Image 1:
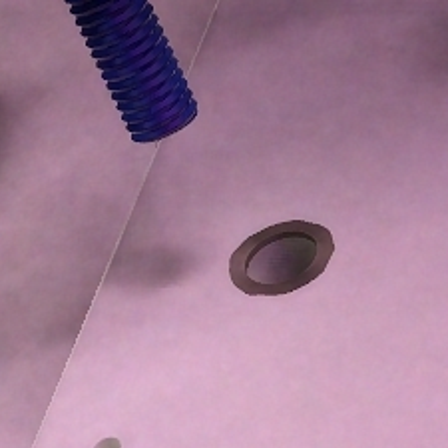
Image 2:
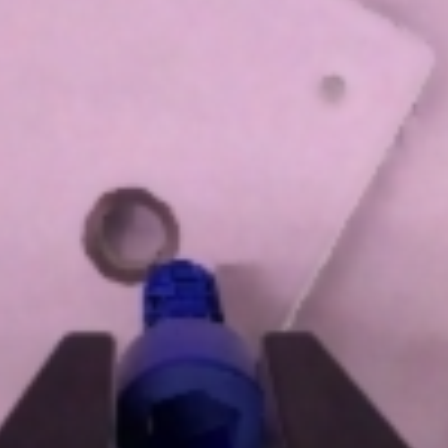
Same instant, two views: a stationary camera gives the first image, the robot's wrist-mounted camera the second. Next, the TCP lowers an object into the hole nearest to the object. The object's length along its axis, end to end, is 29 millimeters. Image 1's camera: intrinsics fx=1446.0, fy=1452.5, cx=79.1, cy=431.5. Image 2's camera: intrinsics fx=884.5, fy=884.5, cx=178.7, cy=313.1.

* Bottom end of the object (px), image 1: x=166, y=125
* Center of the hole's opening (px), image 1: x=280, y=257
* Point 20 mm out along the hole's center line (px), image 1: x=226, y=123
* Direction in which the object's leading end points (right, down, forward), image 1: [0.42, 0.77, 0.48]
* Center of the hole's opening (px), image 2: x=131, y=237
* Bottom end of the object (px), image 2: x=180, y=293
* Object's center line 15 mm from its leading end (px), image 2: x=183, y=355
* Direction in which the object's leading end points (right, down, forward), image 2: [-0.02, -0.41, 0.91]
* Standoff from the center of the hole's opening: 20.4 mm
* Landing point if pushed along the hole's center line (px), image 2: x=179, y=267
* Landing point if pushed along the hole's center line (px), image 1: x=224, y=258
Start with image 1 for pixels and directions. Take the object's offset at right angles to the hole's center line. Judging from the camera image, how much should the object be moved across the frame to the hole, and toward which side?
6.1 mm toward the right
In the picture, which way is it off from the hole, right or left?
left
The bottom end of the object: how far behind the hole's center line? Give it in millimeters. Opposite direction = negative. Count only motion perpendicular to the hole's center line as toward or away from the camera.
4.0
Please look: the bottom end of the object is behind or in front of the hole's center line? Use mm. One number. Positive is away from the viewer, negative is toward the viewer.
4.0
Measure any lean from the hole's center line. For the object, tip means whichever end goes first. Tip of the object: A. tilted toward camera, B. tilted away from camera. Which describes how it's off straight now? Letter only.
A
